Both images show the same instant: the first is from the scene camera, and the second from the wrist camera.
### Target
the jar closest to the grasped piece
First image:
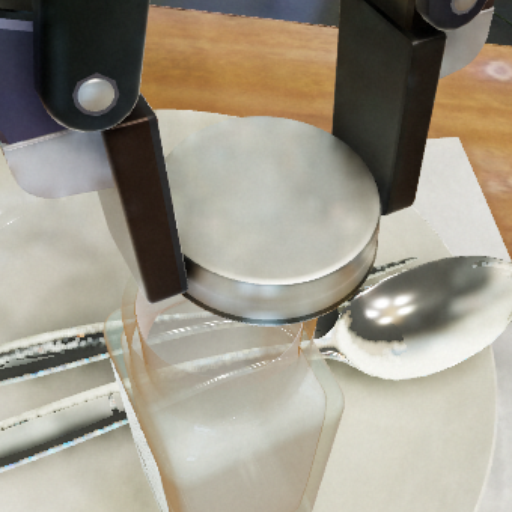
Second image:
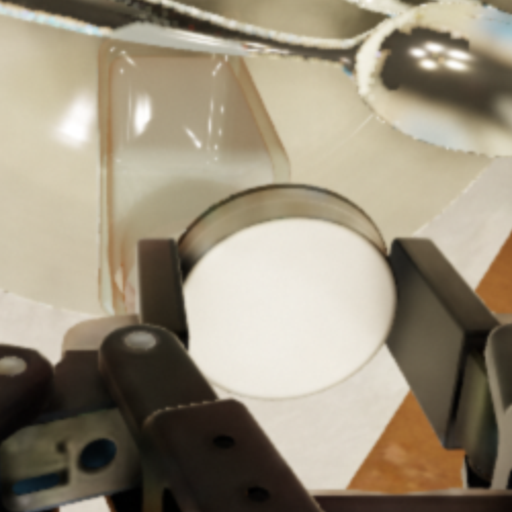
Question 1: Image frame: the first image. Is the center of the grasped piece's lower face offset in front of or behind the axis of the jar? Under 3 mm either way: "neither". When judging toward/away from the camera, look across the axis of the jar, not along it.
behind

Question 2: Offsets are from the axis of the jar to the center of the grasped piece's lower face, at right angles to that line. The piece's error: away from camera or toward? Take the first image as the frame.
Away from the camera.

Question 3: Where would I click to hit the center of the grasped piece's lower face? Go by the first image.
[266, 232]

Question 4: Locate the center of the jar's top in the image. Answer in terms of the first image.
[221, 302]

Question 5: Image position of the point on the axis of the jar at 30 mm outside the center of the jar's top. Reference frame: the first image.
[218, 194]

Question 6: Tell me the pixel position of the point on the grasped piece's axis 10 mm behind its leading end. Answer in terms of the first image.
[268, 197]

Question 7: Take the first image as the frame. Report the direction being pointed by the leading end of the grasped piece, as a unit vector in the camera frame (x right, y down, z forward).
[-0.12, 0.54, 0.83]

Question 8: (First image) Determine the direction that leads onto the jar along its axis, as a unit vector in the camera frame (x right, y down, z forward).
[-0.12, 0.54, 0.83]

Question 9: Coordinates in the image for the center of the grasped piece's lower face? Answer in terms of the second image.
[274, 282]

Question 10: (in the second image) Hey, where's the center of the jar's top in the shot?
[202, 296]

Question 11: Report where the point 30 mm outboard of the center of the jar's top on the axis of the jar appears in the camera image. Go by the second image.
[220, 390]

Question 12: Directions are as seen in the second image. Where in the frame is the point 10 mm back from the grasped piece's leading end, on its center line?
[284, 311]

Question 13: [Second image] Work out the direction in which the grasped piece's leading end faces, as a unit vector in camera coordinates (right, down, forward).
[-0.01, -0.51, 0.86]

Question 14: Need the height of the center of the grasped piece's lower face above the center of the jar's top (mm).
6.3 mm

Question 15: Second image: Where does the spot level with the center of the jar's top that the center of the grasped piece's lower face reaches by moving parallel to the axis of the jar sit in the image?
[269, 265]

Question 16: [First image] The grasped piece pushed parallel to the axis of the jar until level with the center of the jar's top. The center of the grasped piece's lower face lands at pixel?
[265, 252]

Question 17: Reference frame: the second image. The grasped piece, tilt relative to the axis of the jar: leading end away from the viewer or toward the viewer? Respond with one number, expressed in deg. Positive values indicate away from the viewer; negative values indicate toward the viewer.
0
